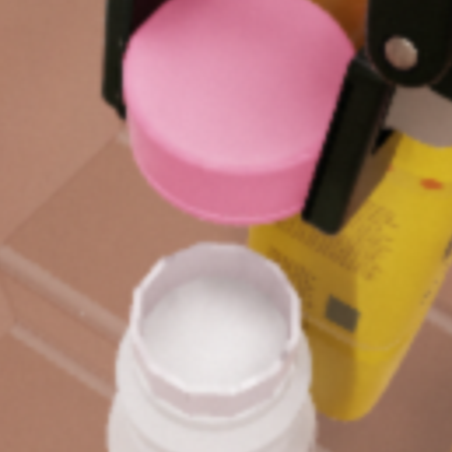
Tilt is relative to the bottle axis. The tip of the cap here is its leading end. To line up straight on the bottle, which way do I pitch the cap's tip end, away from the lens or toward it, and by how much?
Toward the lens, 7°
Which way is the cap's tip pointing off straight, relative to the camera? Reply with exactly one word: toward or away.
away
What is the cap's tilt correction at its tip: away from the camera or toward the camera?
The tip needs 7° toward the camera.
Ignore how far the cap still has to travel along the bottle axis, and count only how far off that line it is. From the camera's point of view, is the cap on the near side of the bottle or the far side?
The far side.
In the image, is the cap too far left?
No
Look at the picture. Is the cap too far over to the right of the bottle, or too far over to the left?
right
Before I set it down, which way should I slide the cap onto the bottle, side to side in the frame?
Left
